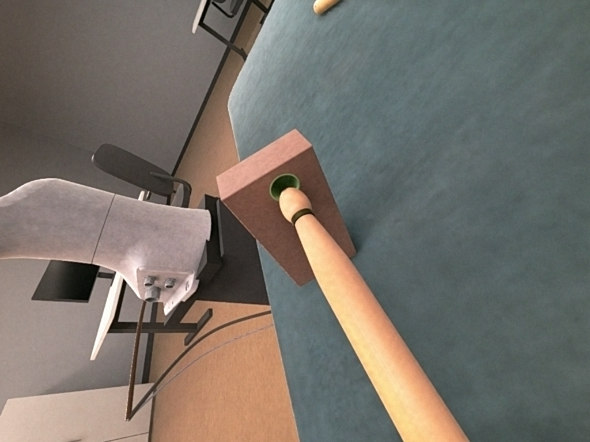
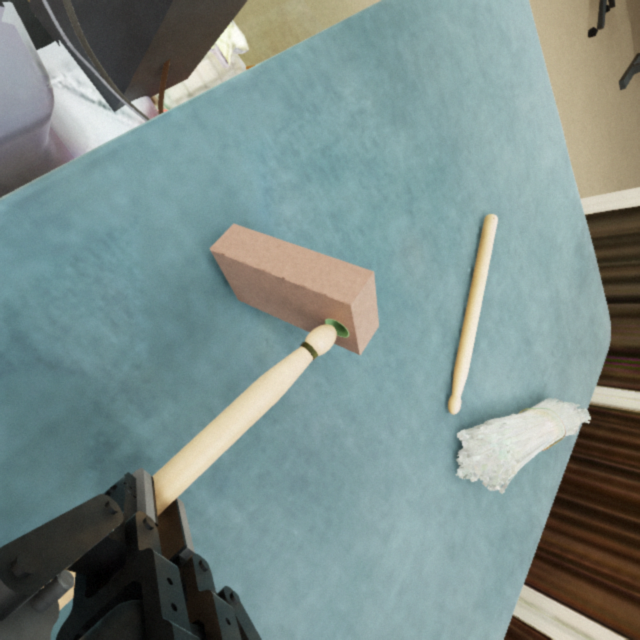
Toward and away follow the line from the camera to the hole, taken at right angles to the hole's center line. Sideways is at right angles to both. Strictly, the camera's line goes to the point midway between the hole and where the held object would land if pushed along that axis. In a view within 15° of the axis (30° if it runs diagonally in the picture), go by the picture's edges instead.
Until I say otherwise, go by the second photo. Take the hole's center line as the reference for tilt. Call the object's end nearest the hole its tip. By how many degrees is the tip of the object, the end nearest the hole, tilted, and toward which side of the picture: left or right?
11° to the right
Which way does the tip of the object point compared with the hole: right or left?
Right
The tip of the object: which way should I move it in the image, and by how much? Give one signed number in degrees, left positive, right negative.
11°
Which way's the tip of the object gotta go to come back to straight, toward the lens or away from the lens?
Away
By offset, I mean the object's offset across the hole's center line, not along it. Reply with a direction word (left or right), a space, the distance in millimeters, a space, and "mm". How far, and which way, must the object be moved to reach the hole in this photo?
right 2 mm
